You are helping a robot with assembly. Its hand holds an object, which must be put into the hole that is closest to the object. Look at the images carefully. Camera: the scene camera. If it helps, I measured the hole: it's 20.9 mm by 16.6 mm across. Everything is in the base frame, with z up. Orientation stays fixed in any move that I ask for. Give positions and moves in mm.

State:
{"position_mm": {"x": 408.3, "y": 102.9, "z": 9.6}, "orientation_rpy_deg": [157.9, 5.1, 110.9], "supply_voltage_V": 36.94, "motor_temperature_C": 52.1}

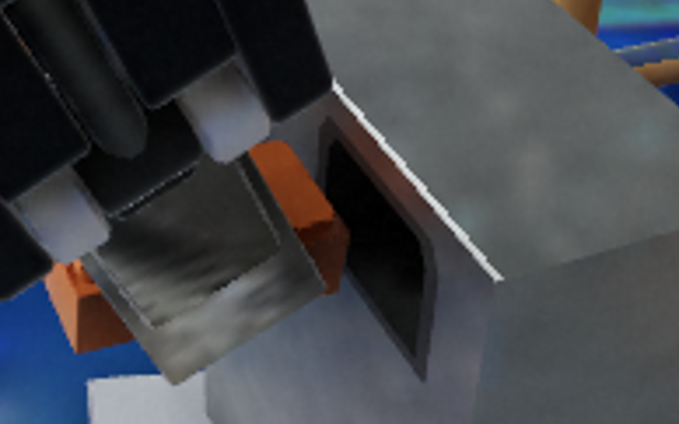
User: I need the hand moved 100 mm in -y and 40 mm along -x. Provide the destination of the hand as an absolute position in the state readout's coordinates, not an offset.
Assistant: {"x": 368.3, "y": 2.9, "z": 9.6}
